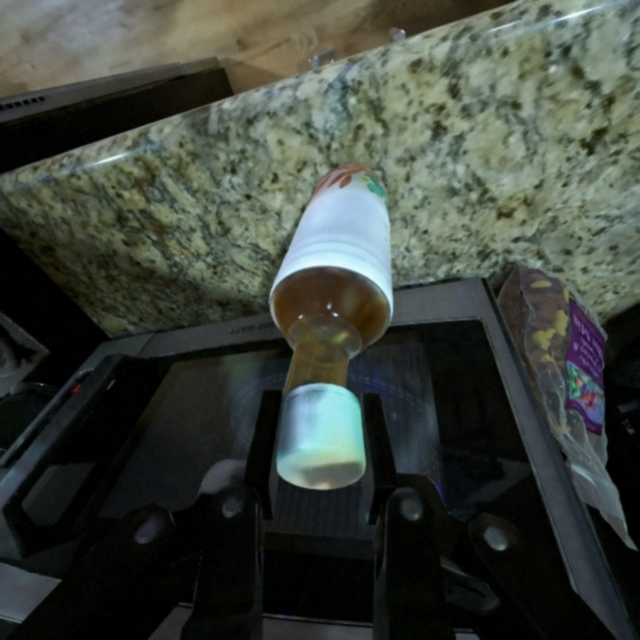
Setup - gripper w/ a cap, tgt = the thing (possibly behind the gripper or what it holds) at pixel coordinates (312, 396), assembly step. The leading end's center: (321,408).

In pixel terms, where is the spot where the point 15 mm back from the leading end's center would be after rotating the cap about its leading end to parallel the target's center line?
(315,445)

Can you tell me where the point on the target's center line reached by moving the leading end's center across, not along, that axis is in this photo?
(310,407)

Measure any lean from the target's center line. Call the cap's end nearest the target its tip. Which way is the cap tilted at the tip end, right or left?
Left

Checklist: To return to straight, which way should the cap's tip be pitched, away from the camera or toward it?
The tip should be pitched 4.6° toward the camera.

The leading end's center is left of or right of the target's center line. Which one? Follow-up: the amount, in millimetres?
Right, 4.1 mm

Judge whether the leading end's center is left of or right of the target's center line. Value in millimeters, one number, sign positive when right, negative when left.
4.1

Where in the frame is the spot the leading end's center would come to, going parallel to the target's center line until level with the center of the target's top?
(323,397)

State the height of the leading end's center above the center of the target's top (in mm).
4.9 mm

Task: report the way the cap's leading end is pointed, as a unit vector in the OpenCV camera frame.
[0.02, -0.64, 0.77]
